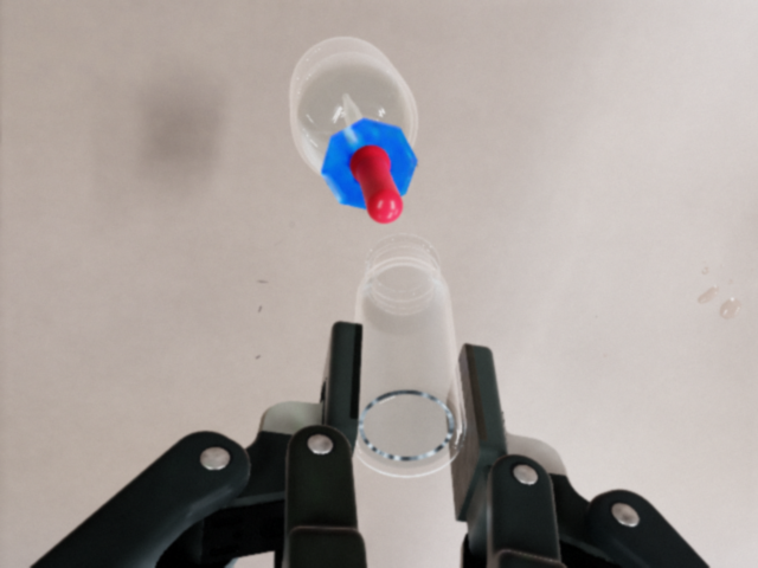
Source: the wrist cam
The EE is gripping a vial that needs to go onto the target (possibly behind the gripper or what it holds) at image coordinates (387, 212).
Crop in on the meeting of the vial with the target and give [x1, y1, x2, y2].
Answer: [320, 180, 500, 360]
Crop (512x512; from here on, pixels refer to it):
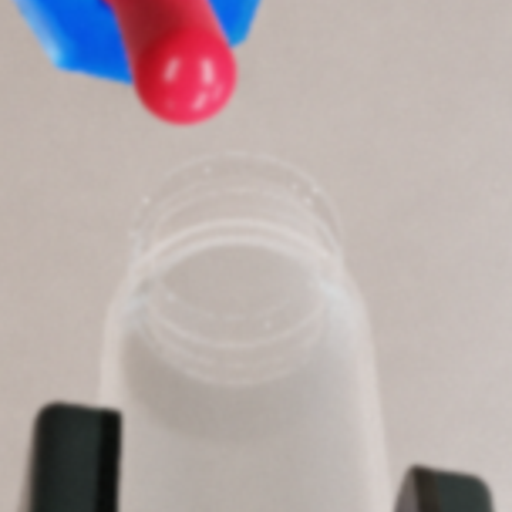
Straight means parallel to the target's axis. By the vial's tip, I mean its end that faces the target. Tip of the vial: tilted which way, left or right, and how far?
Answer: 9.0° to the right
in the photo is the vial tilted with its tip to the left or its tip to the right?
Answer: right
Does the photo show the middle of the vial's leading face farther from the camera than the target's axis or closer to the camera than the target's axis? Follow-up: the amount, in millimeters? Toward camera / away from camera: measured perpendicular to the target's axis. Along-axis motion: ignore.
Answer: 5 mm farther
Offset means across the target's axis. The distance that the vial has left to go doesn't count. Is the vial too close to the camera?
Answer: No.
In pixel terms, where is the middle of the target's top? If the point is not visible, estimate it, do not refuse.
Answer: [191, 93]
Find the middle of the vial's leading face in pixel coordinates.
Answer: [235, 243]
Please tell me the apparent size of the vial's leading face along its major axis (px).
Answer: 215
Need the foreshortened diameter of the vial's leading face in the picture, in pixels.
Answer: 183
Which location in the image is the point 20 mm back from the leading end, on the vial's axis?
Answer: [237, 345]
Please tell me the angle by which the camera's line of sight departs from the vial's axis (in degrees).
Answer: 30.9
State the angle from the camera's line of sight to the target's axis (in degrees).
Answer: 27.7
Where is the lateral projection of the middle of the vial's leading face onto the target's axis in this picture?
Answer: [231, 206]
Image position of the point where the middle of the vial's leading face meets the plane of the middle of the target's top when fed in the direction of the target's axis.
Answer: [194, 127]
